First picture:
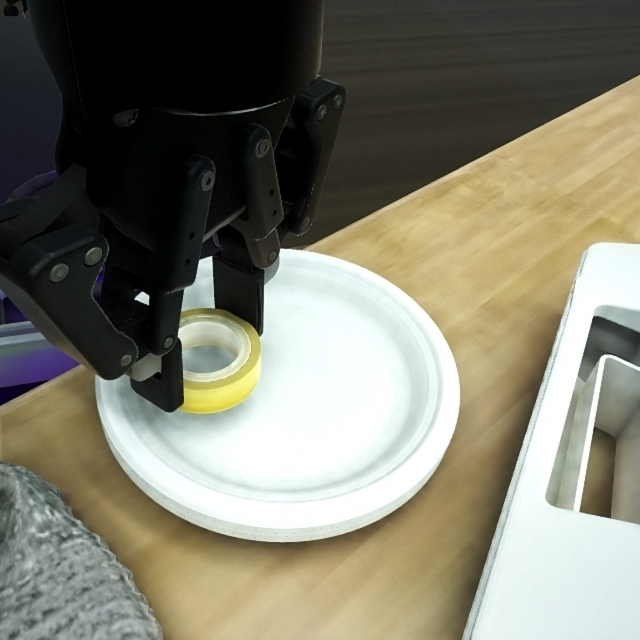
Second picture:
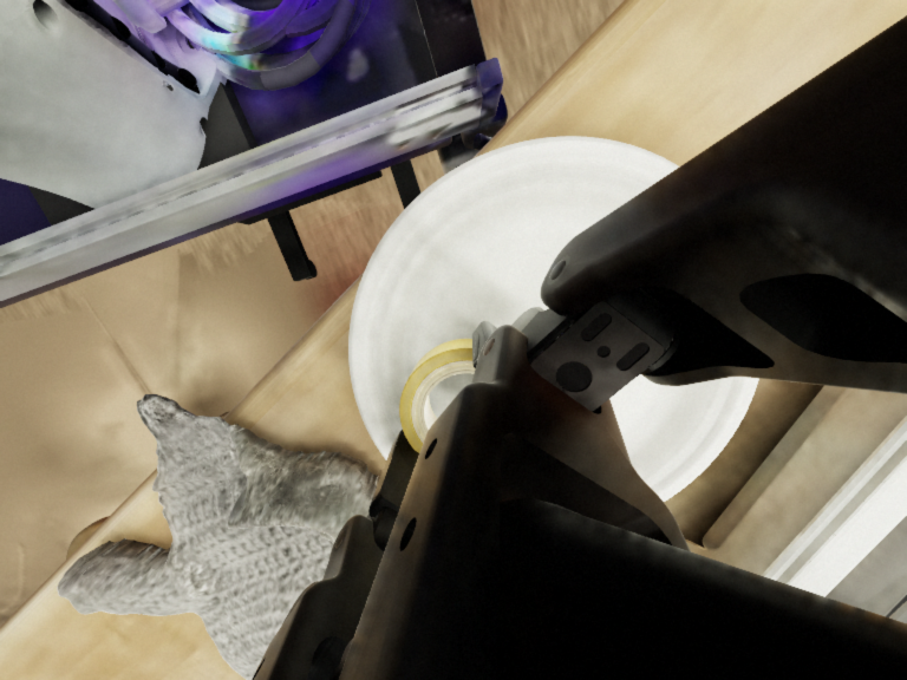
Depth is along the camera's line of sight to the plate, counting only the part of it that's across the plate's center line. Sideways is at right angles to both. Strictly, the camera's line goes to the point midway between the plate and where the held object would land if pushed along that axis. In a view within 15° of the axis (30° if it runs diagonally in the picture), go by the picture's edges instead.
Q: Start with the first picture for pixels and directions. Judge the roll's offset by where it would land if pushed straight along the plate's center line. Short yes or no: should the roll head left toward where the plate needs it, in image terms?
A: No

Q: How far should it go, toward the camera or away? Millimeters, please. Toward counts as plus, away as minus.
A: -10 mm

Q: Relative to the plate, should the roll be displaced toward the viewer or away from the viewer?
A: Away from the viewer
